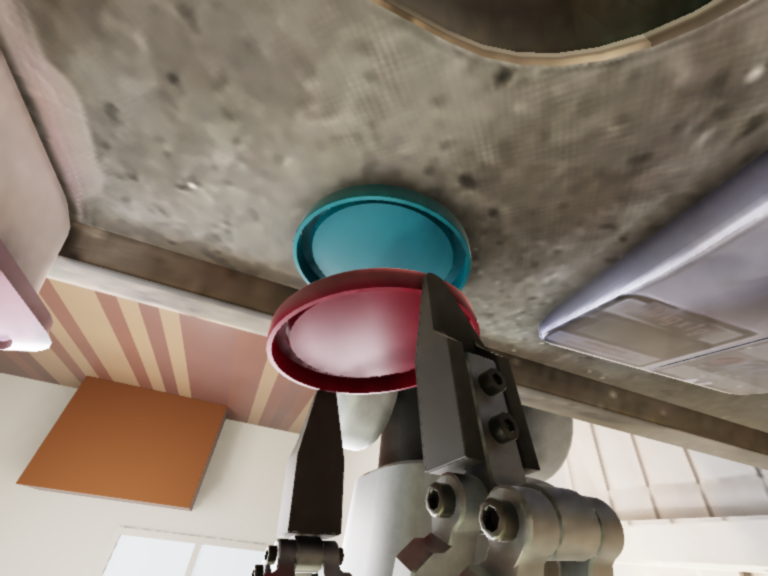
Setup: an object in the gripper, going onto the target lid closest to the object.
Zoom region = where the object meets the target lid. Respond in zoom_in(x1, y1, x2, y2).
zoom_in(210, 190, 530, 510)
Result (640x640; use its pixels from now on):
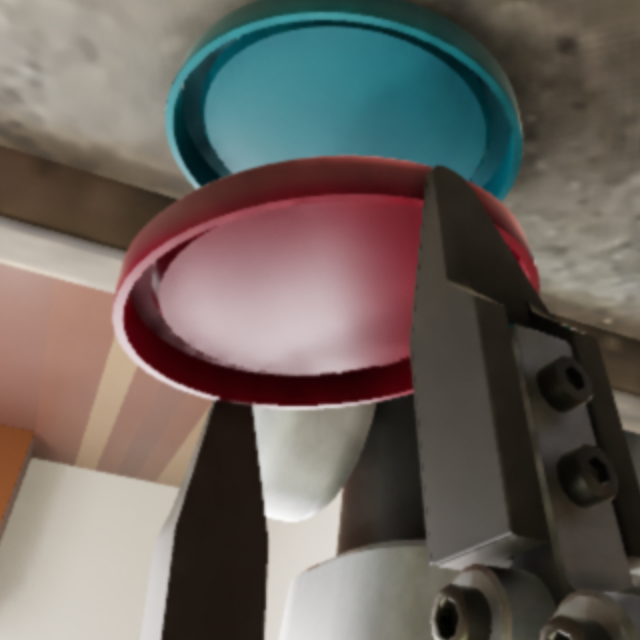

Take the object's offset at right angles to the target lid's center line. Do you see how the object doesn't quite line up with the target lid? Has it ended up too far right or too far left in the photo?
It's ended up too far right.

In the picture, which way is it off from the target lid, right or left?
right

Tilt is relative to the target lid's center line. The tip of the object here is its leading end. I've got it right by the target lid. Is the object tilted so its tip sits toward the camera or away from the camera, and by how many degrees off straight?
Tip away from the camera, 2°

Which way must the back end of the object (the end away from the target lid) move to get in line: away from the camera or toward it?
Away from the camera

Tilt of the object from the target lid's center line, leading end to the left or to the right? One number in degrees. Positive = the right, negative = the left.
-11

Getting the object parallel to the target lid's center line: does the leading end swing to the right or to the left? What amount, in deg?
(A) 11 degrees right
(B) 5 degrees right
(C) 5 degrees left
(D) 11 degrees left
A

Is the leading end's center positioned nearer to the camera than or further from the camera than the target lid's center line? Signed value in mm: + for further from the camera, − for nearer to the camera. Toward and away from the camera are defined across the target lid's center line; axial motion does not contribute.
1.5

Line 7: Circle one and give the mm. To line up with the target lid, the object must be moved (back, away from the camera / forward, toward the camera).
Forward, toward the camera, 1.5 mm
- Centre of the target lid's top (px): (341,156)
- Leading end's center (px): (327,286)
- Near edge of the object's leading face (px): (344,151)
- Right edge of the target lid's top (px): (517,181)
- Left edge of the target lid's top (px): (164,132)
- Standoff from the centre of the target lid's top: 33.5 mm
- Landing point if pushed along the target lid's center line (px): (344,161)
